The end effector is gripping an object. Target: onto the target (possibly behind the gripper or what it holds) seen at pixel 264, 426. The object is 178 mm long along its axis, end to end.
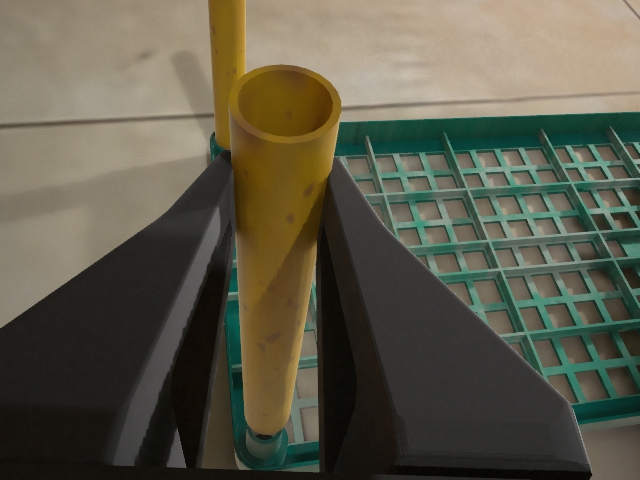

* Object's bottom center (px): (267, 411)
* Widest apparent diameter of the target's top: 36 px
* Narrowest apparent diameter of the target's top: 35 px
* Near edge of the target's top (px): (263, 444)
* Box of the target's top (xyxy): [247, 408, 282, 444]
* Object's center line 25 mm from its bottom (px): (268, 392)
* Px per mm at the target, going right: 2.3
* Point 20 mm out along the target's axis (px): (266, 410)
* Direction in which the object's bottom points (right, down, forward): [-0.10, 0.55, 0.83]
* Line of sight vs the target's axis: 17.3°
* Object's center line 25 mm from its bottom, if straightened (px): (269, 391)
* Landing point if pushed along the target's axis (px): (266, 415)

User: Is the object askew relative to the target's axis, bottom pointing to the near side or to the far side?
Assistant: Far side

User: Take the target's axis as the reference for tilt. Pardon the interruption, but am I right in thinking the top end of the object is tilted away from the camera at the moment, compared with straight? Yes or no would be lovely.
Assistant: No

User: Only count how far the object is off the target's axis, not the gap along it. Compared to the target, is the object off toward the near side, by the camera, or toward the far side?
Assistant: Toward the far side, 5 mm.

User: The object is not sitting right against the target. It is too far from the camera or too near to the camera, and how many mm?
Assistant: Too far from the camera, by 5 mm.
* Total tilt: 2.0°
